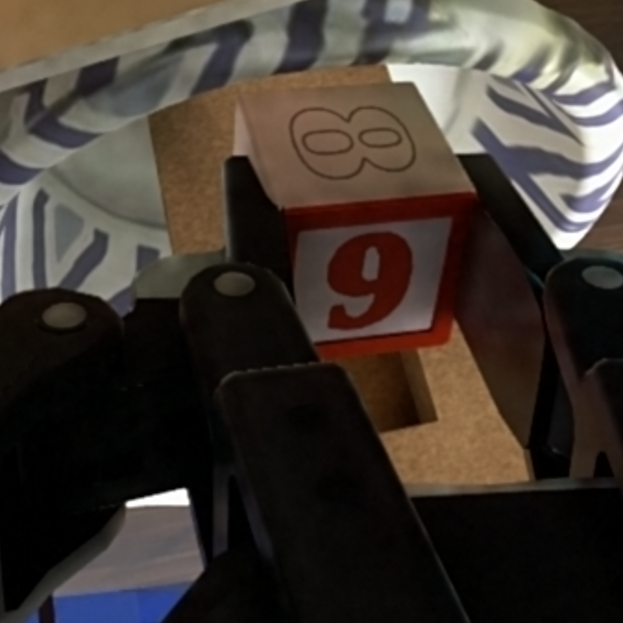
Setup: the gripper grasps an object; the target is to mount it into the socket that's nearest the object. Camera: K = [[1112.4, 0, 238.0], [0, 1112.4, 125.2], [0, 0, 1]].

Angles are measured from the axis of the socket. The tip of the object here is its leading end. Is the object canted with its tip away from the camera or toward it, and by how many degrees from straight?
Tip toward the camera, 19°

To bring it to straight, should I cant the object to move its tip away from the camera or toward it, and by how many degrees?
Tip away from the camera, 19°

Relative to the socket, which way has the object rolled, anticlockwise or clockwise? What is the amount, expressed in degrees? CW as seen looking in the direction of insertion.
0 degrees

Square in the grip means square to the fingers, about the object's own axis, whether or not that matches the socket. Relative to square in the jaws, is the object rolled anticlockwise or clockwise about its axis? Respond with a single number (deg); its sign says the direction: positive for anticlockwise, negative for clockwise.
8

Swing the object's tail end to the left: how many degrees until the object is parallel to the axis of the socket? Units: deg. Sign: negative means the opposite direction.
4

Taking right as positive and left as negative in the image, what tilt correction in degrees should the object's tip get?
4°

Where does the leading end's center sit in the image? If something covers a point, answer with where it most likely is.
(333, 287)

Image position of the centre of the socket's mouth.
(332, 356)

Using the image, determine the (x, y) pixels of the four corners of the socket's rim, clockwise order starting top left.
(233, 297), (391, 265), (440, 421), (267, 457)

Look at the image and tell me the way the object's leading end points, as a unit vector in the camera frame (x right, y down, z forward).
[-0.04, 0.81, 0.58]

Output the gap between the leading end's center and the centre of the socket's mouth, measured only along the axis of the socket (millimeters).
26

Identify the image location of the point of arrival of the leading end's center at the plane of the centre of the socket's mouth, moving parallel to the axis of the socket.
(331, 355)

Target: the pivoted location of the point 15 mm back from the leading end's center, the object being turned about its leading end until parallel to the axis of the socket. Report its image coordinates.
(334, 239)
